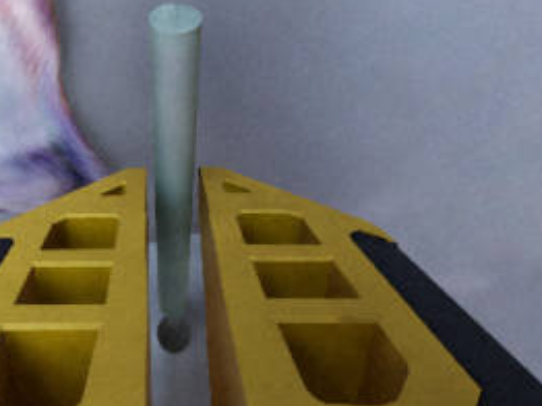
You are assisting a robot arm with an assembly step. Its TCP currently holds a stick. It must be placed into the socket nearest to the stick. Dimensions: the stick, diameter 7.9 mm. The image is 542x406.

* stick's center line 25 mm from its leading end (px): [173, 256]
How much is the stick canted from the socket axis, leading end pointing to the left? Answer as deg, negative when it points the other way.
1.1
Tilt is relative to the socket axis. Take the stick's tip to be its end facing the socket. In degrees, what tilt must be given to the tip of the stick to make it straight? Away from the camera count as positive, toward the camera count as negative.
-4.0°
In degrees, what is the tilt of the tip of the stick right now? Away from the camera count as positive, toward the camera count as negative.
+4.0°
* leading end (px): [172, 302]
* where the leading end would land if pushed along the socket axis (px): [173, 318]
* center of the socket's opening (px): [173, 333]
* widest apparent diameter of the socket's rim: 40 px
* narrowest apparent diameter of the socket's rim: 34 px
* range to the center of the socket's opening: 14.9 cm
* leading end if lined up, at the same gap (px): [173, 317]
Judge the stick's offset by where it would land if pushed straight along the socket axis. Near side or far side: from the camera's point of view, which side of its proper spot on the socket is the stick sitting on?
Far side
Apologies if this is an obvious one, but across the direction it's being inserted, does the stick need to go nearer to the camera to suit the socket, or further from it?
nearer
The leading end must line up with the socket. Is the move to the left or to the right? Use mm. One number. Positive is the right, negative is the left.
0
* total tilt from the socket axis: 4.2°
